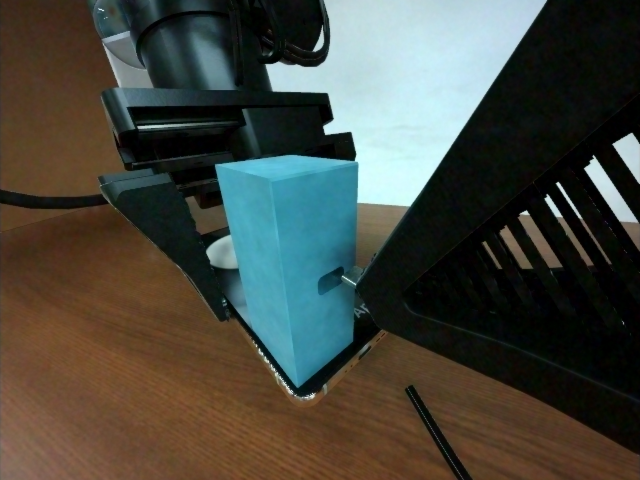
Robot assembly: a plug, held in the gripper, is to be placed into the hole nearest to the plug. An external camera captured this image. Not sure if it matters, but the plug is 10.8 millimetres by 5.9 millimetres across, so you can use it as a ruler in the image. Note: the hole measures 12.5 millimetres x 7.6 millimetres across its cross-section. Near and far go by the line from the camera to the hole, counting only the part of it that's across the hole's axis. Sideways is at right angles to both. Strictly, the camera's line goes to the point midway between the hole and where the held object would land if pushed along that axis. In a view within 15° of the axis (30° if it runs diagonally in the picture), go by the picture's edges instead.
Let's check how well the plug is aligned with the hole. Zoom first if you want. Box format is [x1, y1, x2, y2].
[300, 230, 400, 330]
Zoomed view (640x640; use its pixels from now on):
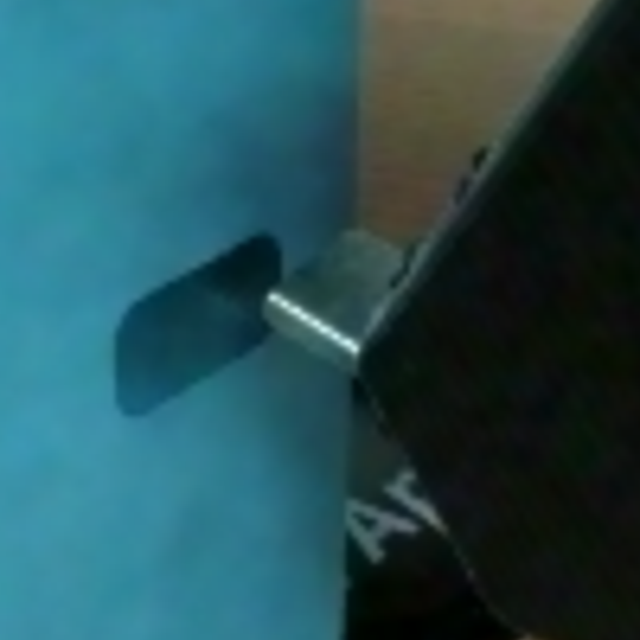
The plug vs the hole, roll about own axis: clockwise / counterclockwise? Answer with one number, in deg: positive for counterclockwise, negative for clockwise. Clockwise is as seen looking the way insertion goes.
+0.9
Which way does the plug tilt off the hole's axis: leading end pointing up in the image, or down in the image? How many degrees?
0.6° up
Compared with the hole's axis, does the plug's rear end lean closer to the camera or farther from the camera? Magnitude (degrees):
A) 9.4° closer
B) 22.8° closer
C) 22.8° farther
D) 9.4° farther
D
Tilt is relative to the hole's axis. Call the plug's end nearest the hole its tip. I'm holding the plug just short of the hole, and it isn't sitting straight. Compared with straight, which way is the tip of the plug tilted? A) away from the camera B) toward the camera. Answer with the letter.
B
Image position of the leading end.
(310, 272)
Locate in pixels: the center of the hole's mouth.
(201, 324)
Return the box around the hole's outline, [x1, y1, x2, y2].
[113, 234, 281, 417]
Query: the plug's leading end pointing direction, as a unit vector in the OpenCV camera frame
[-0.73, -0.38, 0.56]
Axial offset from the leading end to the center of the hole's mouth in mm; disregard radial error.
5.9 mm
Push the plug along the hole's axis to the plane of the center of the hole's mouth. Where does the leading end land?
(229, 227)
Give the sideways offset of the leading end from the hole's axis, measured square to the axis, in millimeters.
5.7
